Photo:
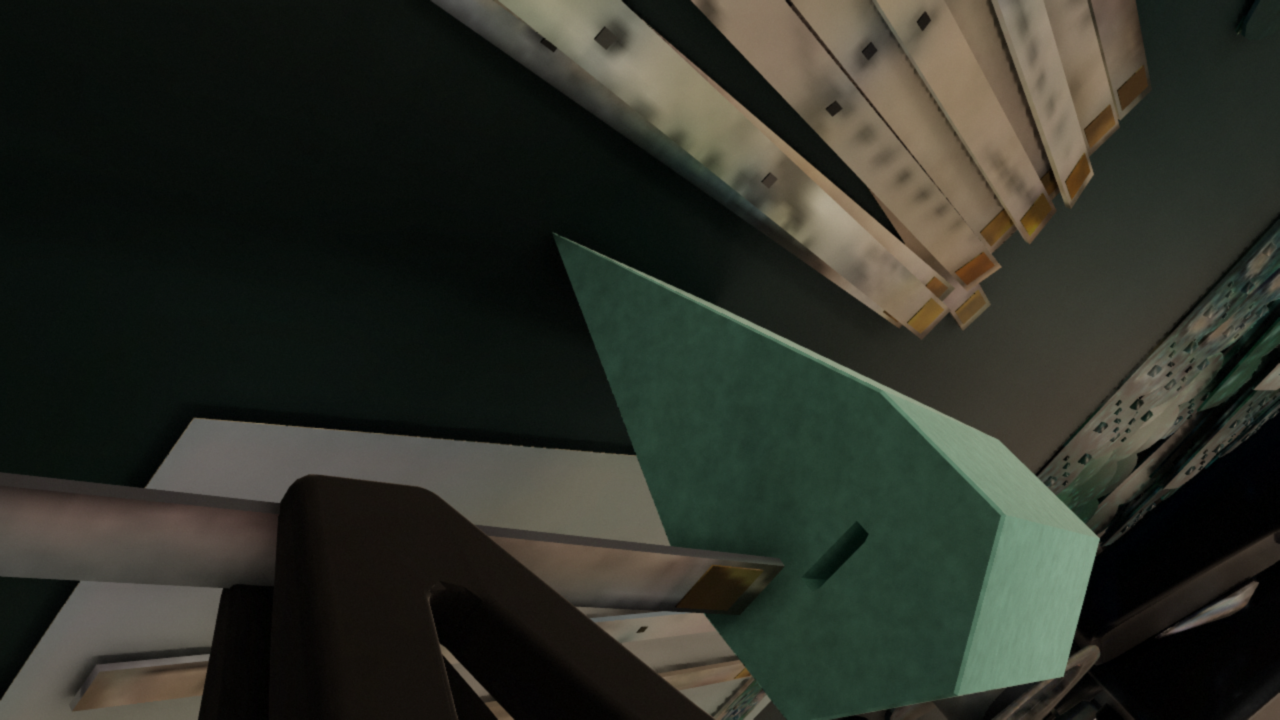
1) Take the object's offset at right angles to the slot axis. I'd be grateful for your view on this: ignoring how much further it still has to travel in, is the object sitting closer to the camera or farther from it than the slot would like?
farther
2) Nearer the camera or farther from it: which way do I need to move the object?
Nearer the camera.
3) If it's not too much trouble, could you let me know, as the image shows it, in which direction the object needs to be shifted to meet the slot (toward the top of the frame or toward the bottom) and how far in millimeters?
Toward the top of the frame, 4.2 mm
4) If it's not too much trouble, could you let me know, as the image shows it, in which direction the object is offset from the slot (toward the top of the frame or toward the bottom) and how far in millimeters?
Toward the bottom of the frame, 4.2 mm
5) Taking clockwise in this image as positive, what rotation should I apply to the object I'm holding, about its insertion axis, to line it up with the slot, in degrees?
-2°
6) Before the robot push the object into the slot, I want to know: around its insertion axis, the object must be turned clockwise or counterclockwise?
Counterclockwise
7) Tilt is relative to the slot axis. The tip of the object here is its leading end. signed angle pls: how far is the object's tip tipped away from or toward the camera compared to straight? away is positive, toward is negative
-11°
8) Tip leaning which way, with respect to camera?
Toward the camera.
